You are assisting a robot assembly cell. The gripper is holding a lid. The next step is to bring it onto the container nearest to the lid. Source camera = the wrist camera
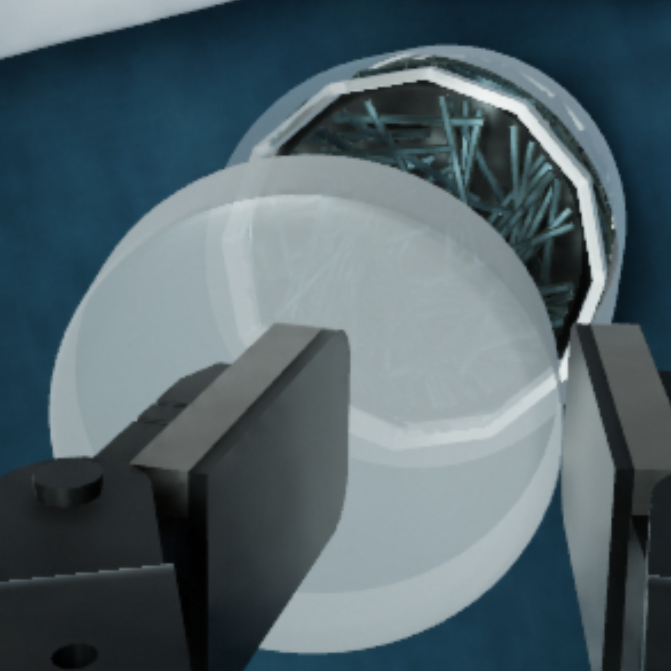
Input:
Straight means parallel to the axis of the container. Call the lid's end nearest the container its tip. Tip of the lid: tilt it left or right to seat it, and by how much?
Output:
Right by 7°
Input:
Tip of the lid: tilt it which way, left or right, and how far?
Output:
7° to the right
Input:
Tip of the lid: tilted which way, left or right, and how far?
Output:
7° to the left
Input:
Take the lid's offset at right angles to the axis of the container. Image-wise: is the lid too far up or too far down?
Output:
Too far down
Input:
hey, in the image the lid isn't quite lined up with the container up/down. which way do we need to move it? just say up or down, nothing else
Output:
up
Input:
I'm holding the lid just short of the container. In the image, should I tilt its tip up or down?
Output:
Down
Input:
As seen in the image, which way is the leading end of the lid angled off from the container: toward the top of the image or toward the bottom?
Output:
top
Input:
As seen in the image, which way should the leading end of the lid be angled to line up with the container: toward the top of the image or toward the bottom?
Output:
bottom
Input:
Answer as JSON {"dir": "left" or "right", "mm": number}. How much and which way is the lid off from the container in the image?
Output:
{"dir": "left", "mm": 7}
